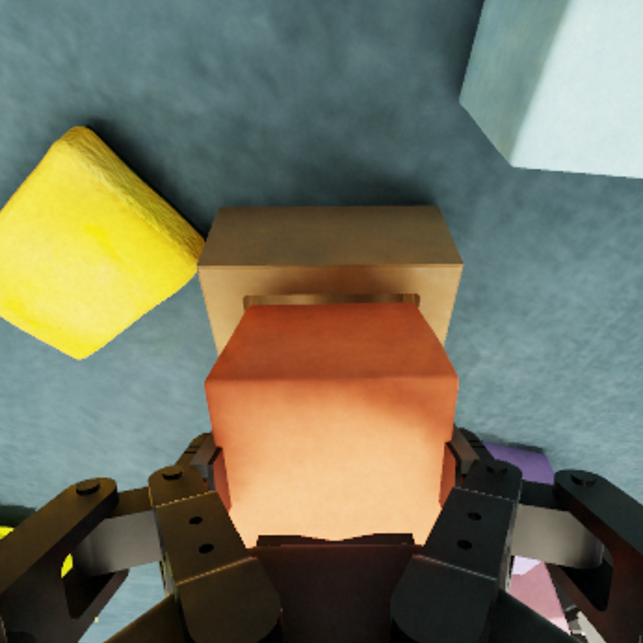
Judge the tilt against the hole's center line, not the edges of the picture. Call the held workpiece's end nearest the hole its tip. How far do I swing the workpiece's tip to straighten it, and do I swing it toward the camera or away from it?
19°, toward the camera

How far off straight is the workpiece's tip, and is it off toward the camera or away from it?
19°, away from the camera
